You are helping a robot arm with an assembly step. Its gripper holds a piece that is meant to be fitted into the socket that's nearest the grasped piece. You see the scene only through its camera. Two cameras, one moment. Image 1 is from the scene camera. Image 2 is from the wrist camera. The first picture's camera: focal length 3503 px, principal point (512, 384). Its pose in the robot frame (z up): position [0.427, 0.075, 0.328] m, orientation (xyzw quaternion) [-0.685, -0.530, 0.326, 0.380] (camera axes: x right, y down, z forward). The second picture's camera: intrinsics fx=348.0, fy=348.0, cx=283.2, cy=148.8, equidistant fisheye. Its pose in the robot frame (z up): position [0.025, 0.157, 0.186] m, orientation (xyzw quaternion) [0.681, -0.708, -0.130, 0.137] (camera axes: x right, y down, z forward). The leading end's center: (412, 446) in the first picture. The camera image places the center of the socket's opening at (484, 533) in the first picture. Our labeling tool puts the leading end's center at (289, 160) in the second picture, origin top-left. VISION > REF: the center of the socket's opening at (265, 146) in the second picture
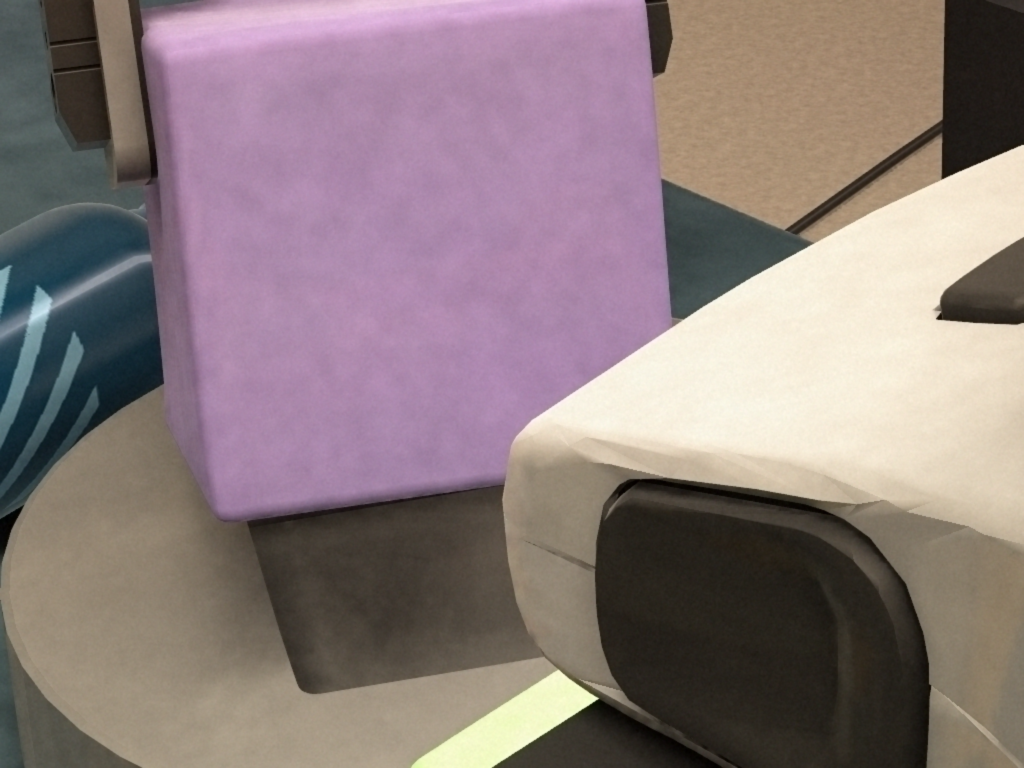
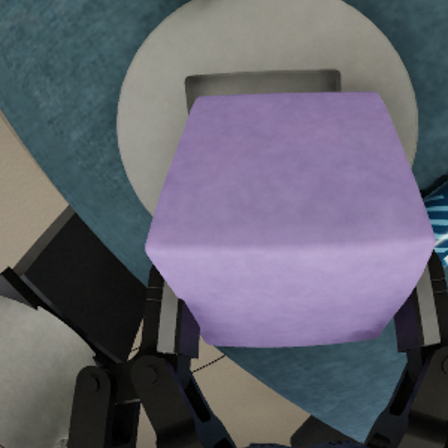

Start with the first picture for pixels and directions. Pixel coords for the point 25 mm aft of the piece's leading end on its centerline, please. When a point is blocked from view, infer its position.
(395, 289)

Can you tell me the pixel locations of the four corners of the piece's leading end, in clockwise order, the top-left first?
(167, 432), (580, 376), (682, 463), (217, 528)

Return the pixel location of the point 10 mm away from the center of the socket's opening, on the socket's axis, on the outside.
(481, 479)

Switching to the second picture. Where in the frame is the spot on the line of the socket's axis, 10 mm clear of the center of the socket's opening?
(265, 154)

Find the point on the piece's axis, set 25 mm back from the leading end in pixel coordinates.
(290, 204)

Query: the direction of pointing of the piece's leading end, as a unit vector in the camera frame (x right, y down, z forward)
[-0.01, -0.64, 0.77]

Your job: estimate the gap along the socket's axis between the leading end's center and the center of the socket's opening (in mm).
17.8

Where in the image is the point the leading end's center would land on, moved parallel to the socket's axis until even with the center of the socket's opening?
(287, 145)

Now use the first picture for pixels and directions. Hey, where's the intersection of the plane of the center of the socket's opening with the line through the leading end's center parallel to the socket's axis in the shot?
(418, 543)

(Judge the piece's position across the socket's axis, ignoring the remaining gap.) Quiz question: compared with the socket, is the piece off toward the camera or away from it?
Toward it

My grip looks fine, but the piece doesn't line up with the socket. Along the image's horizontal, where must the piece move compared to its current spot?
To the right of it.

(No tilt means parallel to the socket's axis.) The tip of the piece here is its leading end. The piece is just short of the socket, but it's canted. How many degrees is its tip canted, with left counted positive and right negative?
-2°

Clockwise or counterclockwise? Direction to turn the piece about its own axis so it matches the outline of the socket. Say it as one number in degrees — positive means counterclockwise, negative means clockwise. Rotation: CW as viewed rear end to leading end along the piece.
0

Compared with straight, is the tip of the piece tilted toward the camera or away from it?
The tip is tilted 18° toward the camera.
